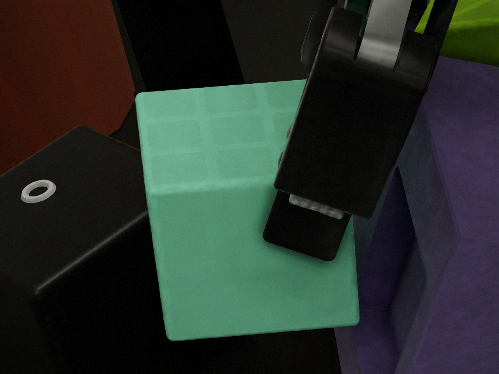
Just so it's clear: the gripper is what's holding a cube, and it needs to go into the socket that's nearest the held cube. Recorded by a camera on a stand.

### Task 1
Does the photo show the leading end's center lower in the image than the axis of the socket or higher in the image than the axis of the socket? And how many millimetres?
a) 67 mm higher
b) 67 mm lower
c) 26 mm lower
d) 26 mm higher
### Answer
d

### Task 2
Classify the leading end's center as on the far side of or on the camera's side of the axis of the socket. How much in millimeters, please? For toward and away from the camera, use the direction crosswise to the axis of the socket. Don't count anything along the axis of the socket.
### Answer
12 mm to the far side

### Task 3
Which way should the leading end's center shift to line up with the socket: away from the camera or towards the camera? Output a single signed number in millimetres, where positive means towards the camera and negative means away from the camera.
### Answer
12

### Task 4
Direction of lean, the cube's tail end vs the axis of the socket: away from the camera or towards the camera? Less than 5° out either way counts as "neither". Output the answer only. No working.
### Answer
Away

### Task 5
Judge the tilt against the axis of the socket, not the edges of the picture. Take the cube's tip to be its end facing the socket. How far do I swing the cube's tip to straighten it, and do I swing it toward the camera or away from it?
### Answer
8°, away from the camera

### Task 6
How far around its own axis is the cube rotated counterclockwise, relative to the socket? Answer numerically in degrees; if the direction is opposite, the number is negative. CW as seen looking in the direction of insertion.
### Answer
2

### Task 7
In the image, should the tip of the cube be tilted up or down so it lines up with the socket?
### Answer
down

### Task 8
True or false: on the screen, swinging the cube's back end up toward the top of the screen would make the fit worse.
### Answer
False

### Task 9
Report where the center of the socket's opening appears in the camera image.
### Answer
[385, 294]

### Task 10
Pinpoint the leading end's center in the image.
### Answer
[340, 199]

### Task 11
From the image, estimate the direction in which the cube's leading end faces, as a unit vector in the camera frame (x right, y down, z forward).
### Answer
[0.99, -0.13, 0.05]

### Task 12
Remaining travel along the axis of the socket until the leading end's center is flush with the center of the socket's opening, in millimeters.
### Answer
15 mm

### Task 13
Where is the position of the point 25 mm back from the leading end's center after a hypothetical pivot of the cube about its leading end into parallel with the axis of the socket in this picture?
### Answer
[261, 186]

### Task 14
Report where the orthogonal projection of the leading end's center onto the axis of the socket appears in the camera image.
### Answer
[336, 287]

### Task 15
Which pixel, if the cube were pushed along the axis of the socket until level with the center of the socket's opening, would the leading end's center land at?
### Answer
[388, 207]
